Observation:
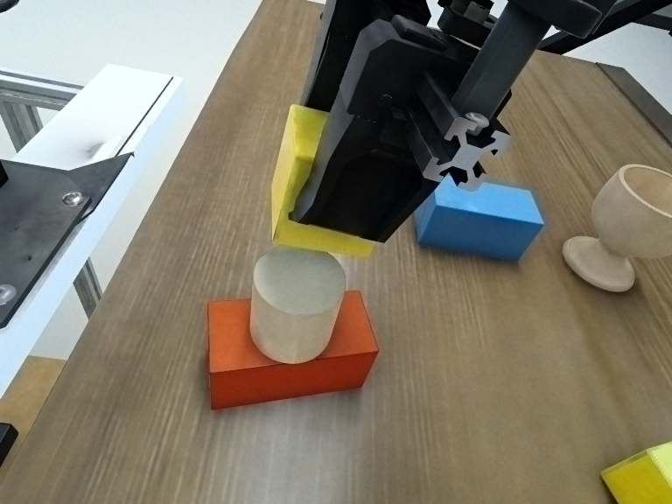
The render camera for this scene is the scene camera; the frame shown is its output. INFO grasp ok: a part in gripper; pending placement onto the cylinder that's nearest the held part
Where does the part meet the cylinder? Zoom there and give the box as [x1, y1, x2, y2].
[200, 150, 430, 380]
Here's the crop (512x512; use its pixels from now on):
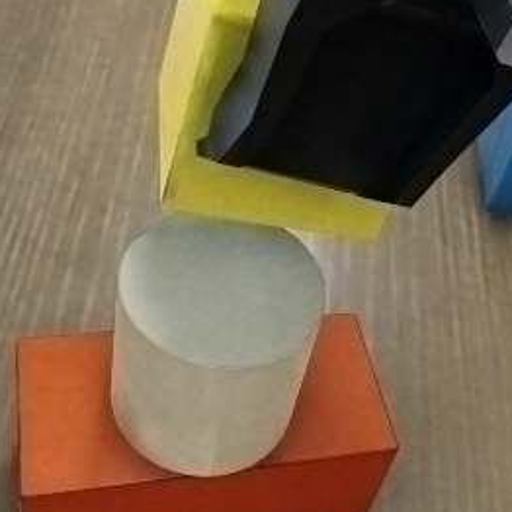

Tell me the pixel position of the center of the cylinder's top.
(224, 280)

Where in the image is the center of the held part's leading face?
(261, 157)

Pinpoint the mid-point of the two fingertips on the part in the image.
(279, 97)

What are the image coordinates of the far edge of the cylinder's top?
(238, 207)

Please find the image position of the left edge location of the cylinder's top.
(119, 260)

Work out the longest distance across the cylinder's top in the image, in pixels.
210

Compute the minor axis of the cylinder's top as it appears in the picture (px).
160

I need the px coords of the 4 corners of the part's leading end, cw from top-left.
(157, 79), (343, 112), (376, 243), (159, 213)

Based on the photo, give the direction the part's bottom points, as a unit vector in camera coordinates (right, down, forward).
[-0.29, 0.72, 0.63]

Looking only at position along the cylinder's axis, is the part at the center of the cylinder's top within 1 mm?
no

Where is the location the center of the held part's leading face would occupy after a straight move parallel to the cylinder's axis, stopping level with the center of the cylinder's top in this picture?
(247, 226)

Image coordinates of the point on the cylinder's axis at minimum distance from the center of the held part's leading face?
(236, 212)

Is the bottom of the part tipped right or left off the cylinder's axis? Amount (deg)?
6° left

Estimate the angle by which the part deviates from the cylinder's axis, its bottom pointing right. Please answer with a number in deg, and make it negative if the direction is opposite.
-6

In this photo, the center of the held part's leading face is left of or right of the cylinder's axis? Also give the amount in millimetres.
2 mm right

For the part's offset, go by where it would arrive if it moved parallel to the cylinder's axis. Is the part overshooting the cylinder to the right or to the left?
right

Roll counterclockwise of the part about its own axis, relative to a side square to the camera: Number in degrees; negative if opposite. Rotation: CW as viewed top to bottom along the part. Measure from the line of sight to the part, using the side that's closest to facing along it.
17

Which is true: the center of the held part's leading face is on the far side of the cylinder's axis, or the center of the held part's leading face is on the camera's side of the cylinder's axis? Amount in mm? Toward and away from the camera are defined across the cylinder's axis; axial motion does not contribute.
11 mm to the far side

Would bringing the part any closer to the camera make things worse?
No

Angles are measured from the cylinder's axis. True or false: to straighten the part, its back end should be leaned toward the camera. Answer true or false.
true

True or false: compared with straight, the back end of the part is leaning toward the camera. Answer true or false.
false
